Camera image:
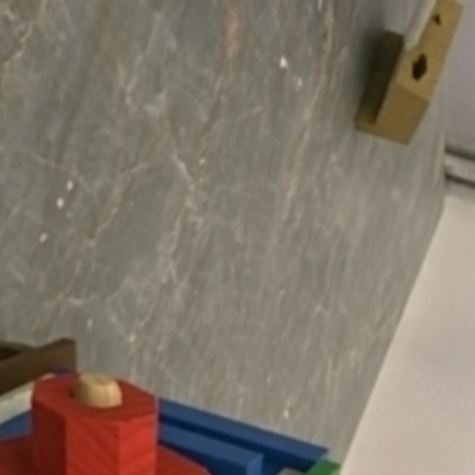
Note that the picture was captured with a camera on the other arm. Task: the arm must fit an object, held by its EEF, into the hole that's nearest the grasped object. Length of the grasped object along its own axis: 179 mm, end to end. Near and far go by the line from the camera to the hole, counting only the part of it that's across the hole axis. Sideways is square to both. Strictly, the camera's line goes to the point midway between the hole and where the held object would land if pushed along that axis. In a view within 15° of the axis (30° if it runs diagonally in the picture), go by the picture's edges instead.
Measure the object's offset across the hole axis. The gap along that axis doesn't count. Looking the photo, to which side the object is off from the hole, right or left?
Left

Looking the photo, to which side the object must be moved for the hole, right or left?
Right

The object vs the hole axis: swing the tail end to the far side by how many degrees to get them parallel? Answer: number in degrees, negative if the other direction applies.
-12

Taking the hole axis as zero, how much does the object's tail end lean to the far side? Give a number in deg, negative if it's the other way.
12

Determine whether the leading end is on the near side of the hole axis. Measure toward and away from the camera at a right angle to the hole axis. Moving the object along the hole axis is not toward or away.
no
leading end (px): [407, 46]
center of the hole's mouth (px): [419, 66]
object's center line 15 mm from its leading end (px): [417, 22]
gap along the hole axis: 3.0 mm
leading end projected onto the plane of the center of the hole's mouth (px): [405, 50]
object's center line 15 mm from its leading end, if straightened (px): [415, 27]
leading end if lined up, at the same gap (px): [421, 63]
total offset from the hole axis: 10.2 mm
